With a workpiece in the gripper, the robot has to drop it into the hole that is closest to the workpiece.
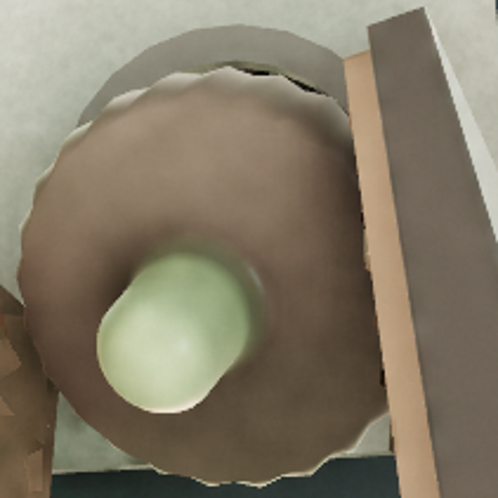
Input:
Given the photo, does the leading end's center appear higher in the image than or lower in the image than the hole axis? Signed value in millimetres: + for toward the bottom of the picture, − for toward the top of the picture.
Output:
3
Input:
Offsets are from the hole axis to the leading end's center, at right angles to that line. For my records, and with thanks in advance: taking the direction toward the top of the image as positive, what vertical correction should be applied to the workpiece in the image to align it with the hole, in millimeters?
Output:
+3 mm
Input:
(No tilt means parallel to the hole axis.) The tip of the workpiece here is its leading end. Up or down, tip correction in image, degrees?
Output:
Down 11°
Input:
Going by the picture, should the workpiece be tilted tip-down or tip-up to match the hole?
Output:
tip-down
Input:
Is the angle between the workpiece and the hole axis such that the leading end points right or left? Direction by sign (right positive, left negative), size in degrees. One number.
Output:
9
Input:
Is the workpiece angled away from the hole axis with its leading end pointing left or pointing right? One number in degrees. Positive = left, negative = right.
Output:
-9
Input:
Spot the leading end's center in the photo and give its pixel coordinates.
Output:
(232, 262)
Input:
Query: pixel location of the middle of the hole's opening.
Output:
(233, 206)
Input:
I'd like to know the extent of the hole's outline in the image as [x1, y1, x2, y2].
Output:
[91, 60, 382, 352]
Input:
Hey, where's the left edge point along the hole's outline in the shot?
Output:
(91, 204)
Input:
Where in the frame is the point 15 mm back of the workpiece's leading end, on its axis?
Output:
(184, 319)
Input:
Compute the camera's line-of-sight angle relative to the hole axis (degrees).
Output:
6
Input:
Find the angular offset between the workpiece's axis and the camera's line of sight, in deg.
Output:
23
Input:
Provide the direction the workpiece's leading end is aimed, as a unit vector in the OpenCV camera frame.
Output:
[0.31, -0.20, 0.93]
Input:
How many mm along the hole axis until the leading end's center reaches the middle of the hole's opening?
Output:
Unclear from nearly end-on: roughly 29 to 43 mm. A side view would help.
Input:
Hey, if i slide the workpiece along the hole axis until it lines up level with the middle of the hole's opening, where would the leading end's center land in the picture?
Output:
(260, 231)
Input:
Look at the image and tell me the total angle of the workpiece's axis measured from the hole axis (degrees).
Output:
15
